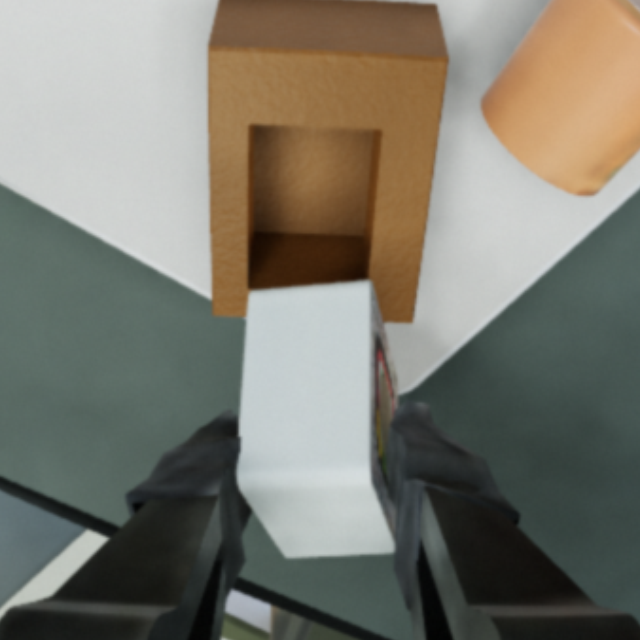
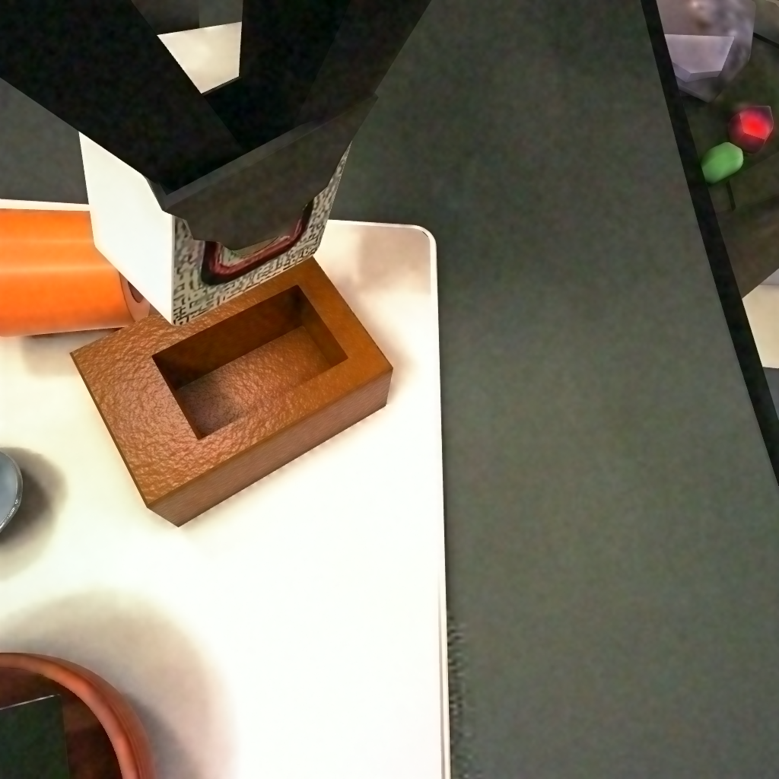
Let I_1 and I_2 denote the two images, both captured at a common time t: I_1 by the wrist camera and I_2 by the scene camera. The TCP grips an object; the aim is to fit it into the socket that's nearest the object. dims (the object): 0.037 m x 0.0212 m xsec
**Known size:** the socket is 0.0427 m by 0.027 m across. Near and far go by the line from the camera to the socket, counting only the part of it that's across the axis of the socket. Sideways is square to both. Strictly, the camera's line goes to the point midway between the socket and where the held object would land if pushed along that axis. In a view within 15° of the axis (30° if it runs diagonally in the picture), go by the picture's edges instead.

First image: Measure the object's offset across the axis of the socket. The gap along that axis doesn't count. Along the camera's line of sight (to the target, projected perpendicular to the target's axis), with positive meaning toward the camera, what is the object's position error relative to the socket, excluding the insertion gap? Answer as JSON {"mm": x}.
{"mm": -0.7}
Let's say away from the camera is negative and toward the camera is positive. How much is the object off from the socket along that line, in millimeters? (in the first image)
-0.7 mm
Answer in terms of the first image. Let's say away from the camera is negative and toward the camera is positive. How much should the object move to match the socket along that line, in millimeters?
+0.7 mm
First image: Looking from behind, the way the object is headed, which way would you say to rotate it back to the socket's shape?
Clockwise.
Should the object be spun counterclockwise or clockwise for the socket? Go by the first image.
Clockwise
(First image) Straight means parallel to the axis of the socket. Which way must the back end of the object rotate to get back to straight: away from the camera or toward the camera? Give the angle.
Toward the camera, 17°
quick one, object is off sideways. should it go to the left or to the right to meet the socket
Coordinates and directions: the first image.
to the left
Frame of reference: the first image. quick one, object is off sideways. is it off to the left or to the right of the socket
to the right
